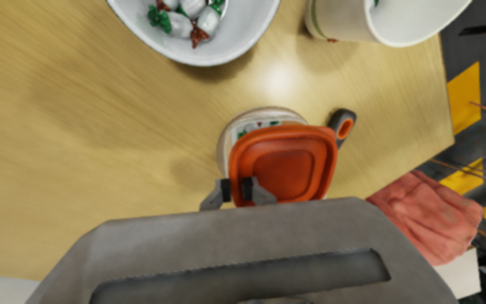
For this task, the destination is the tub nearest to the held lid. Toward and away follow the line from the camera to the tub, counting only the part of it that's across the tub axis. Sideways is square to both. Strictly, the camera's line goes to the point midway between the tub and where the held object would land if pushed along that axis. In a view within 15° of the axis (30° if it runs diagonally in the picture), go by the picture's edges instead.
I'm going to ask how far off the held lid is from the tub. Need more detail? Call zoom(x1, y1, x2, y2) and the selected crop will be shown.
zoom(200, 80, 380, 260)
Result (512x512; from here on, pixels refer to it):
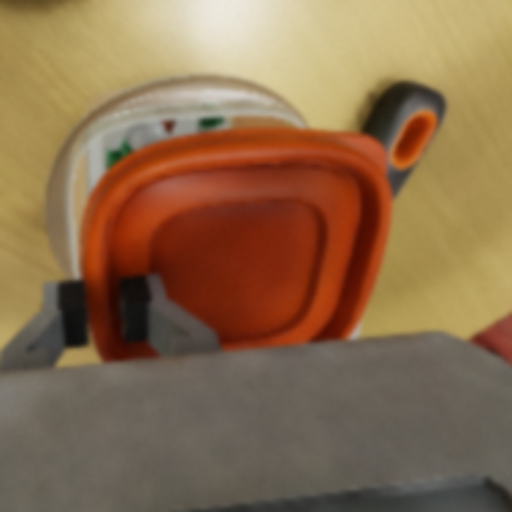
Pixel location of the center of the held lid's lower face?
(232, 263)
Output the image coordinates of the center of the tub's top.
(192, 228)
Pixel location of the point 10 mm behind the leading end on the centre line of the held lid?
(241, 279)
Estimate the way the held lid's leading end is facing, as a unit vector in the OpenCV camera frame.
[-0.11, -0.48, 0.87]
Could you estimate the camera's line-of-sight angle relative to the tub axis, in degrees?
39 degrees
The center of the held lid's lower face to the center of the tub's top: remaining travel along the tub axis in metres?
0.026 m
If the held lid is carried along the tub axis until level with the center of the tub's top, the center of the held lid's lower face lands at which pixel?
(211, 226)
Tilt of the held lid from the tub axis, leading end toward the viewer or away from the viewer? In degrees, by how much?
Away, 4 degrees
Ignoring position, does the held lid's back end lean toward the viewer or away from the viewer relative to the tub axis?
Toward
